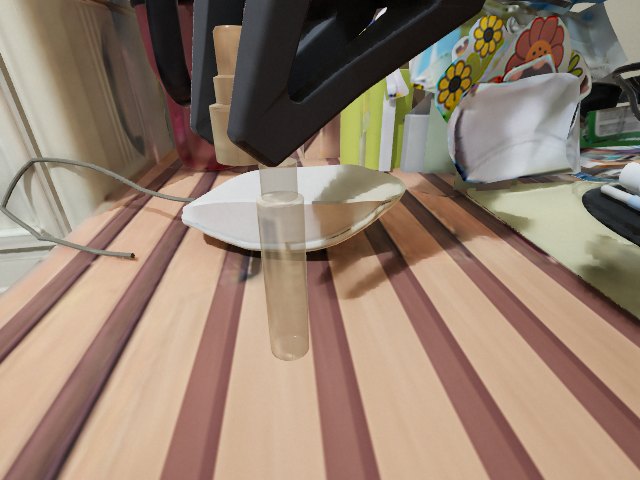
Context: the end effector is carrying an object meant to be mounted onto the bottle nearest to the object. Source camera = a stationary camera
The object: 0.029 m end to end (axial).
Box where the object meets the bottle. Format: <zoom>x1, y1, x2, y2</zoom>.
<zoom>120, 0, 380, 260</zoom>
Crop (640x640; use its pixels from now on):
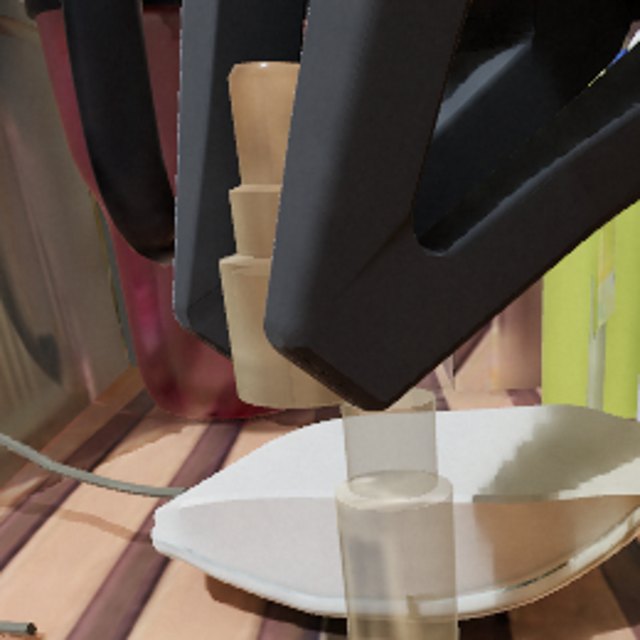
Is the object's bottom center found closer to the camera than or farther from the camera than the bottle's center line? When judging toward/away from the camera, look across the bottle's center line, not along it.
Closer
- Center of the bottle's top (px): [387, 397]
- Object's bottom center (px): [307, 391]
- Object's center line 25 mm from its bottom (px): [278, 117]
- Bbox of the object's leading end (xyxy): [238, 377, 374, 408]
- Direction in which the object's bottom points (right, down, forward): [0.01, 0.90, 0.44]
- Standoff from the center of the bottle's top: 2.3 mm
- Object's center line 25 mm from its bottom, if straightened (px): [278, 117]
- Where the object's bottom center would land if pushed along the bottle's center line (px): [310, 413]
